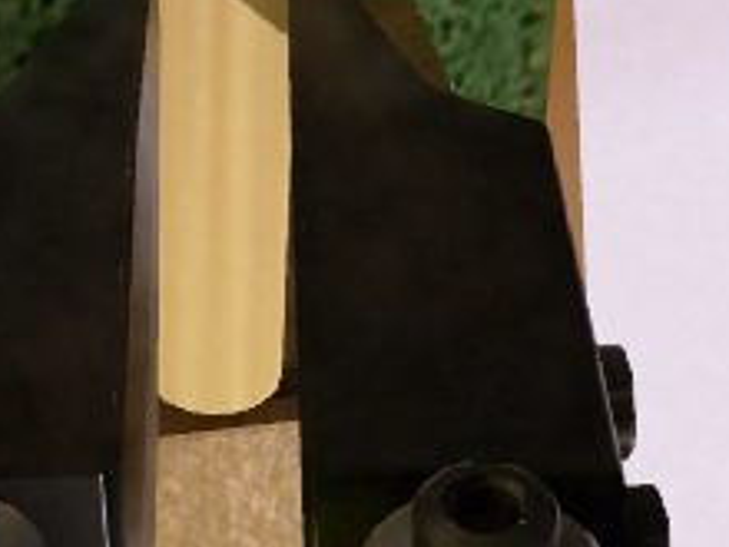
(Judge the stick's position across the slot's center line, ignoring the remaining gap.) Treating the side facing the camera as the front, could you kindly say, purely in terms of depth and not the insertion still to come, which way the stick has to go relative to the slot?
Toward the back

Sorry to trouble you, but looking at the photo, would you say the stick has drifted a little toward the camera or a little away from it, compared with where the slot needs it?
toward

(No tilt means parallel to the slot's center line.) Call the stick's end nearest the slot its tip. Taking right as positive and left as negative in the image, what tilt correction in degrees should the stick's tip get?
4°

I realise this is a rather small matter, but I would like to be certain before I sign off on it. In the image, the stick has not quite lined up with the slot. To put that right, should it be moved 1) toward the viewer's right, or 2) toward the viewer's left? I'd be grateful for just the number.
1

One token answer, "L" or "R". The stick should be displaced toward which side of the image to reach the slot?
R

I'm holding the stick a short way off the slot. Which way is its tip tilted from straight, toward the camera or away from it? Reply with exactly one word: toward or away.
away

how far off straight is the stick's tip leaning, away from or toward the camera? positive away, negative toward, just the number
+2°

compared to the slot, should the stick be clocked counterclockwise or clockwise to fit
counterclockwise
